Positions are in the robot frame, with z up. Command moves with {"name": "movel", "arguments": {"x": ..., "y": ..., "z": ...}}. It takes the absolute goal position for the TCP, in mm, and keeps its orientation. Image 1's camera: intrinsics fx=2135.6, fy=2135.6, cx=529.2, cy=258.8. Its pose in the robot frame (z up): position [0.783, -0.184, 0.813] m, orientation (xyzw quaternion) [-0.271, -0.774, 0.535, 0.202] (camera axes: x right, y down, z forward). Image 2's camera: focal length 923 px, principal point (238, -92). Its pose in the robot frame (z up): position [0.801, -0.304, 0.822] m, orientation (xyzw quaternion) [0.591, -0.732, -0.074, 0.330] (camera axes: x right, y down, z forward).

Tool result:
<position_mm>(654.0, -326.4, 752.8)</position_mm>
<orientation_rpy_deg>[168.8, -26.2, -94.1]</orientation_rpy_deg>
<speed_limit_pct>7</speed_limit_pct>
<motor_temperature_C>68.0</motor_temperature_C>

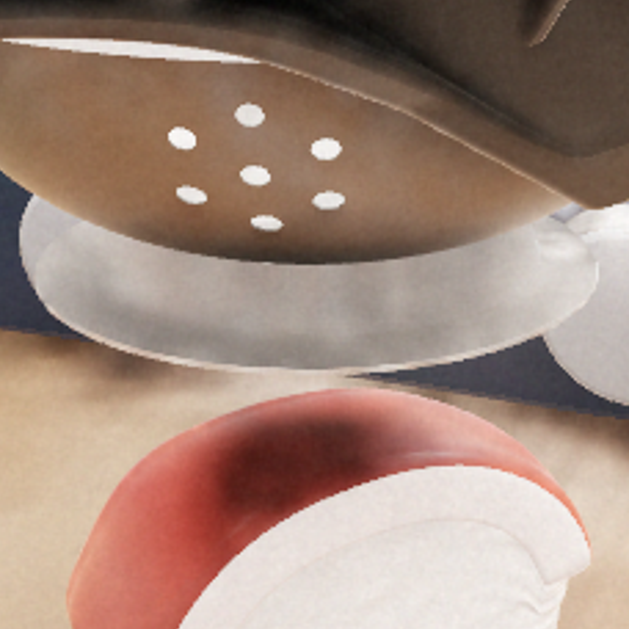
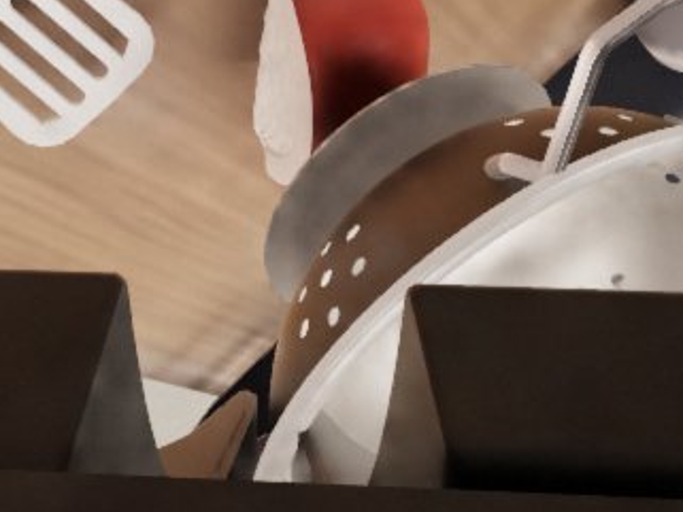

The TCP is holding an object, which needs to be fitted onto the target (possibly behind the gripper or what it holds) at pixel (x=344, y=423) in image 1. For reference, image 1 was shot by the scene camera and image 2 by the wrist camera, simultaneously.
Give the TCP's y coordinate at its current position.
-326.4
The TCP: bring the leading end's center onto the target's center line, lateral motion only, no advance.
{"name": "movel", "arguments": {"x": 650.0, "y": -327.7, "z": 752.8}}
